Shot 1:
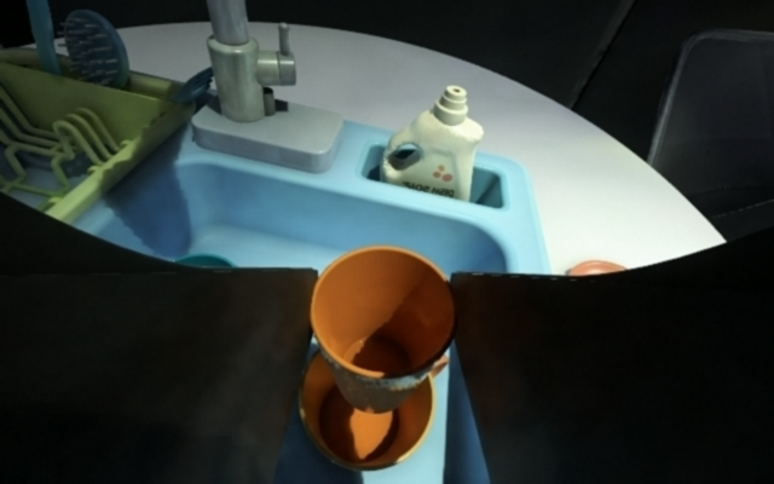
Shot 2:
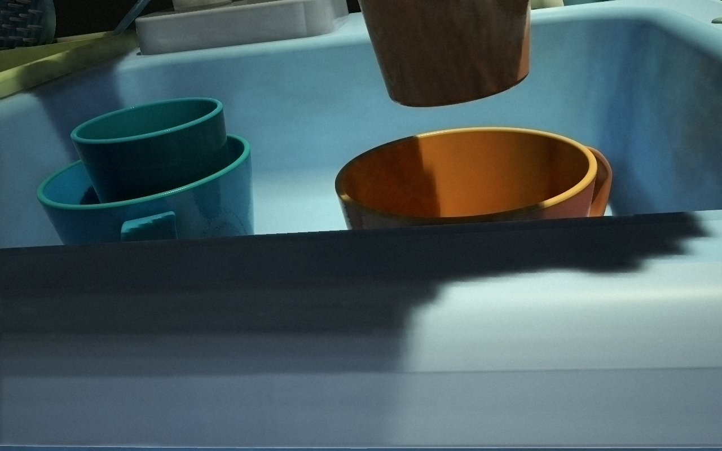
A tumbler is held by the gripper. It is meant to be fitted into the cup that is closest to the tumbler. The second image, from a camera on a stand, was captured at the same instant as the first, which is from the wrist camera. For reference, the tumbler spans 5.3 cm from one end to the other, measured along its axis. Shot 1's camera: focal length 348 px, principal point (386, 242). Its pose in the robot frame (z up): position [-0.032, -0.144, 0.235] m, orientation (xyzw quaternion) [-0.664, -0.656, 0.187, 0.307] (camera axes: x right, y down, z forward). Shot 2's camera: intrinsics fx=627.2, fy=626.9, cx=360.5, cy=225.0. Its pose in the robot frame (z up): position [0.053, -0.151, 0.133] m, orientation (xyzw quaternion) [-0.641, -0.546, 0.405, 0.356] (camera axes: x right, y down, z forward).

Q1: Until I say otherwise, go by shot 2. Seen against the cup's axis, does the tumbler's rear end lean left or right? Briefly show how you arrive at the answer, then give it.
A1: Leading end at (458, 85)
10 mm back along its center line: (451, 39)
If it were straight, that would be at (455, 38)
The difference has a component of 4.0 px left
At about 4.83 px/mm, that's 4.0 / 4.83 = 0.8 mm
Its rear end leans asin(0.8 / 10) = 5° that way, so its leading end points right
So: Left
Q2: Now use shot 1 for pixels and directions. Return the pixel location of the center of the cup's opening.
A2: (368, 389)
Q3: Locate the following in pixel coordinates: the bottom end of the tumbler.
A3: (376, 372)
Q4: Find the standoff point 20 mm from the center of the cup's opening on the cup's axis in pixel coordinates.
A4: (375, 371)
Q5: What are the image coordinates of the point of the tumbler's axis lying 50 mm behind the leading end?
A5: (384, 307)
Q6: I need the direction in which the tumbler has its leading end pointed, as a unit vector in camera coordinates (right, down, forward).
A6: [-0.07, 0.65, 0.76]
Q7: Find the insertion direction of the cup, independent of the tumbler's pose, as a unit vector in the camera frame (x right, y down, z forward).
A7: [-0.15, 0.65, 0.74]
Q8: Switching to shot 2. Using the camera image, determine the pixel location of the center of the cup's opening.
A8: (460, 165)
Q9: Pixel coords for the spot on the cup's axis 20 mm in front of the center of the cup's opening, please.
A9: (454, 78)
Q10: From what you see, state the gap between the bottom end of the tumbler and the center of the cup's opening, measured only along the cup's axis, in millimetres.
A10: 18.2 mm
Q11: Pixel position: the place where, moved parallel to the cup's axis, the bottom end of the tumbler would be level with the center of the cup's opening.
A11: (463, 164)
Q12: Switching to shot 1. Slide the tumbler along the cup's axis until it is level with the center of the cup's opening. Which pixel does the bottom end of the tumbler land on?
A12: (370, 388)
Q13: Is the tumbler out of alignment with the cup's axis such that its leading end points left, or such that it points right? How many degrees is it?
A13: Right, 4 degrees
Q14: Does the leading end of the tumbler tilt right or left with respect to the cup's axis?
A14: Right
